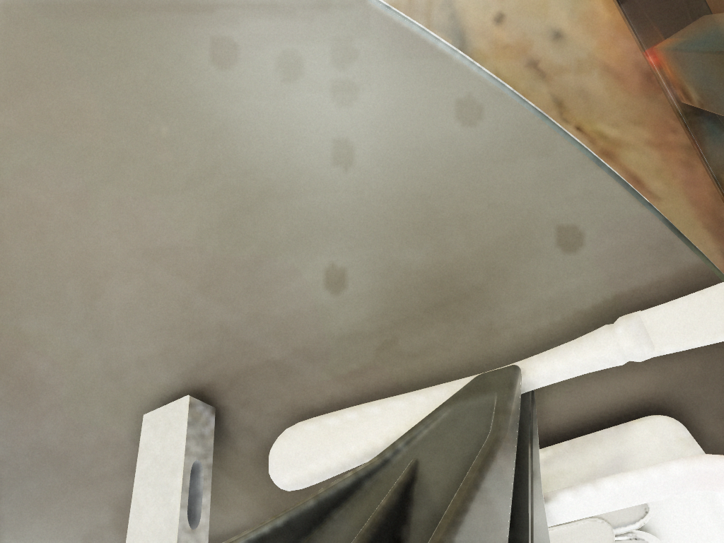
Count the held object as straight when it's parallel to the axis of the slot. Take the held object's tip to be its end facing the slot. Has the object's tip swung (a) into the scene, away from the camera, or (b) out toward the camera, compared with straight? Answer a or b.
a
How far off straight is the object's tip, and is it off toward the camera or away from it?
2°, away from the camera
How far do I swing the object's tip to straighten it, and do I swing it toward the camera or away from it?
2°, toward the camera
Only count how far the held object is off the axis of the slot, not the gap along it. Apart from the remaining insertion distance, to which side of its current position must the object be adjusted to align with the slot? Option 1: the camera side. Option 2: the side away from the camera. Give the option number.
1
